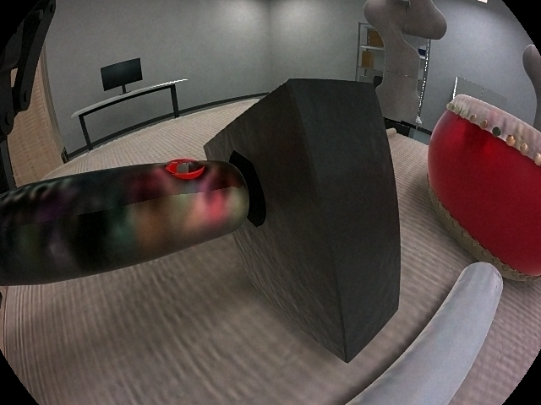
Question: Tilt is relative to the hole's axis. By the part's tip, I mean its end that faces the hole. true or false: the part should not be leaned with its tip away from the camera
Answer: true

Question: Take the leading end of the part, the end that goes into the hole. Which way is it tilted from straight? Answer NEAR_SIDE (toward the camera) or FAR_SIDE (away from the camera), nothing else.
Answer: FAR_SIDE

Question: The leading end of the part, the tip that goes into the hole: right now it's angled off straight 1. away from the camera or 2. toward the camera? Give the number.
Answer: 1

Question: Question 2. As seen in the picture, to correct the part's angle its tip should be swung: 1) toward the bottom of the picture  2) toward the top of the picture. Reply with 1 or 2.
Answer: 2
